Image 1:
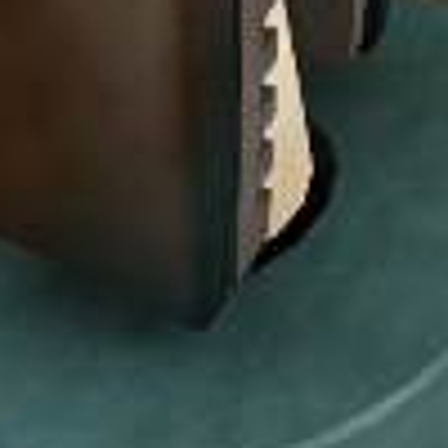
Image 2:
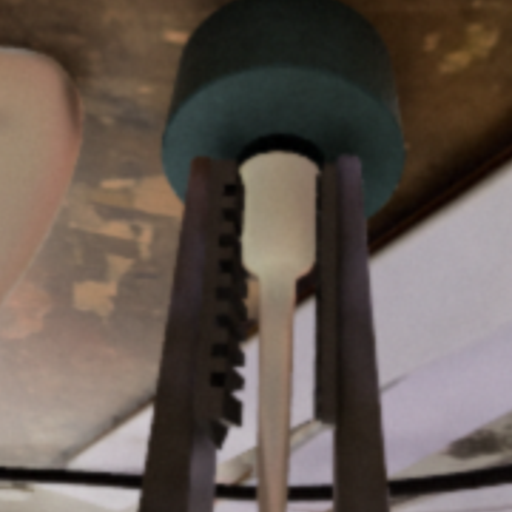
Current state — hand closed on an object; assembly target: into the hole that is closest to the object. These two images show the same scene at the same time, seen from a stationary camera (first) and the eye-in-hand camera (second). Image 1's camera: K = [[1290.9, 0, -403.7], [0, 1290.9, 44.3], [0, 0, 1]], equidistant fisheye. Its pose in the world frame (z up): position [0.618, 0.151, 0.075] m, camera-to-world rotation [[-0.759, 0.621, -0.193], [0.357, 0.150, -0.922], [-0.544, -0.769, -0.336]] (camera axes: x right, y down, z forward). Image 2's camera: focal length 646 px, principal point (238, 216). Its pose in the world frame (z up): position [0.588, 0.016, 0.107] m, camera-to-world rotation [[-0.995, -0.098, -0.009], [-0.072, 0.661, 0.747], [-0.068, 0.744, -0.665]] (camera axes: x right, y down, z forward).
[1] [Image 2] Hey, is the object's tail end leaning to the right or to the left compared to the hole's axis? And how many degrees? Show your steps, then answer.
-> Leading end at (279, 174)
50 mm back along its center line: (272, 471)
If it were straight, that would be at (268, 448)
The difference has a component of 4.1 px to the right
At about 7.41 px/mm, that's 4.1 / 7.41 = 0.6 mm
Its tail end leans asin(0.6 / 50) = 1° that way, so its leading end points to the left
Final answer: 1° right
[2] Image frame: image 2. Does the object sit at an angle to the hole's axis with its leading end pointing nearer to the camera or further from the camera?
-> nearer
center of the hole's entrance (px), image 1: (214, 192)
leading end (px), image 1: (200, 174)
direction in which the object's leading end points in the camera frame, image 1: [0.42, 0.73, 0.53]
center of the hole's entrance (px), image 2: (281, 168)
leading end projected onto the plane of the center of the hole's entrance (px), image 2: (279, 167)
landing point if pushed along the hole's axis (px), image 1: (209, 195)
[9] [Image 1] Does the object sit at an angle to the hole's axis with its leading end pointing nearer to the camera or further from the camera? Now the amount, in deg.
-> 10° further
